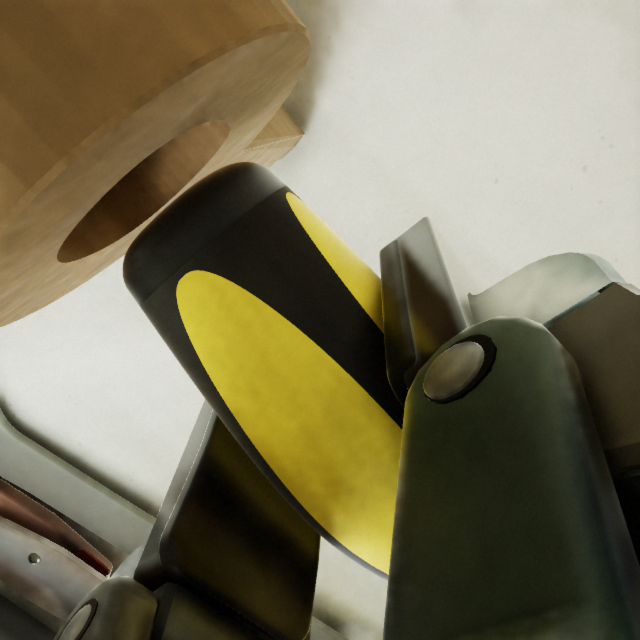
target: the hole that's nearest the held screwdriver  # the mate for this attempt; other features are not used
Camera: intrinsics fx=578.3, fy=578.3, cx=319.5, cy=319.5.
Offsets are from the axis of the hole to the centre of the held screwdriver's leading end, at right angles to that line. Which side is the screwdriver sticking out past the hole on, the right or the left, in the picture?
right

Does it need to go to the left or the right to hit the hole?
left

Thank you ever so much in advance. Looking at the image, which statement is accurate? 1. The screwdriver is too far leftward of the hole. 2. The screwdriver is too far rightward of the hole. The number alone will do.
2

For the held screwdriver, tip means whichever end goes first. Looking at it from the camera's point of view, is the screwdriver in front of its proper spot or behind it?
front

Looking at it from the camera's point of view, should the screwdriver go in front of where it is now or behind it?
behind

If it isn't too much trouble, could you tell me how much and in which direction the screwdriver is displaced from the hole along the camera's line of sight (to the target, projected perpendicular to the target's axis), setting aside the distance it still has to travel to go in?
6.8 mm toward the camera
